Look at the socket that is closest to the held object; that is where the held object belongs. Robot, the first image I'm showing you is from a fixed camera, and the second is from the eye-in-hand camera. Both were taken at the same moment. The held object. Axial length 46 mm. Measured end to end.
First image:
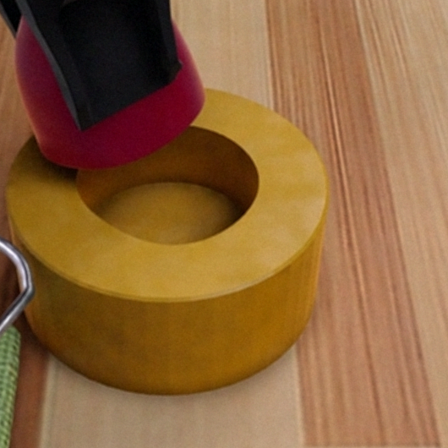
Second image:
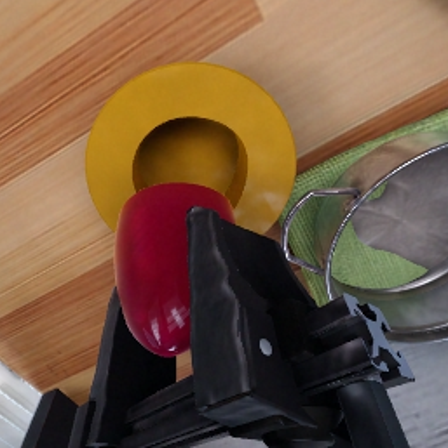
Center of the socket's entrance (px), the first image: (167, 180)
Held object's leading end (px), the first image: (122, 122)
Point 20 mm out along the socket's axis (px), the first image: (166, 113)
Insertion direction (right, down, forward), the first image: [0.00, 0.69, 0.73]
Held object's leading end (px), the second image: (177, 225)
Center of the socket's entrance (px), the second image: (191, 176)
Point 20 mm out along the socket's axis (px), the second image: (194, 198)
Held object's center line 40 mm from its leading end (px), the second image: (180, 338)
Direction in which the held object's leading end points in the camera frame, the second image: [-0.05, -0.69, 0.72]
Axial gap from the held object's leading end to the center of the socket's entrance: 7.5 mm
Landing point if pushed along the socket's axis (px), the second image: (178, 215)
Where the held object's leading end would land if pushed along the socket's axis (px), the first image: (123, 146)
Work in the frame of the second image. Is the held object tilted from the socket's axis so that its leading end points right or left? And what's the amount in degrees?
0 degrees
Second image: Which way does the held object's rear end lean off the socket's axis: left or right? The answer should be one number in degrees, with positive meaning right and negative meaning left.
0
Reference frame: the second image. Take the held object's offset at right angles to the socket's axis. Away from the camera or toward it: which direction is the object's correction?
Toward the camera.
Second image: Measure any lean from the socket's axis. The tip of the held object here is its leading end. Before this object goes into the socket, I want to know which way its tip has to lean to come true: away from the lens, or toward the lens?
Away from the lens
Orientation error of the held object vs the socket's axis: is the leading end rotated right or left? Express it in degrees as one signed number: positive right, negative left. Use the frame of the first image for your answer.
18
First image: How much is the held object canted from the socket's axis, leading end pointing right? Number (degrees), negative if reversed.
18
